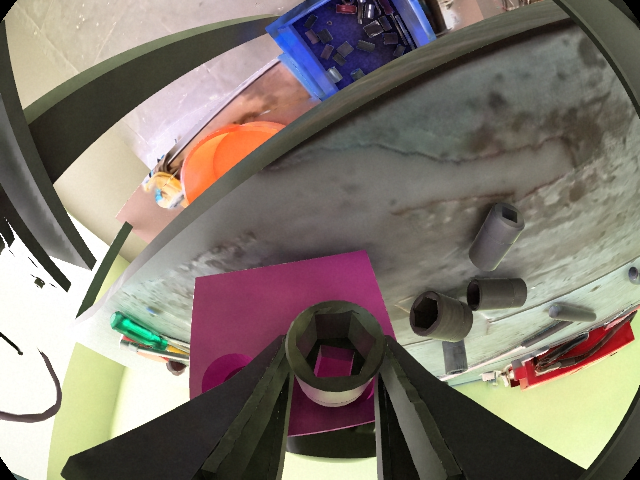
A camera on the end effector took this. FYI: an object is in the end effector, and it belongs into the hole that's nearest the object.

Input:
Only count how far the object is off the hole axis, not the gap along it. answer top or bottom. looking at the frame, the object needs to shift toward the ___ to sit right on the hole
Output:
top
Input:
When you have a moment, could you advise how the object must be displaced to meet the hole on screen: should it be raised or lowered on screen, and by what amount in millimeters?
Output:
Raised, 1.4 mm
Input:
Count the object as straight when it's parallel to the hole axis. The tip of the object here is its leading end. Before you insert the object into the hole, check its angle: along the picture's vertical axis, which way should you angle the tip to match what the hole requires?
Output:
Up
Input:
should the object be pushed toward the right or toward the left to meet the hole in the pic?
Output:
toward the right
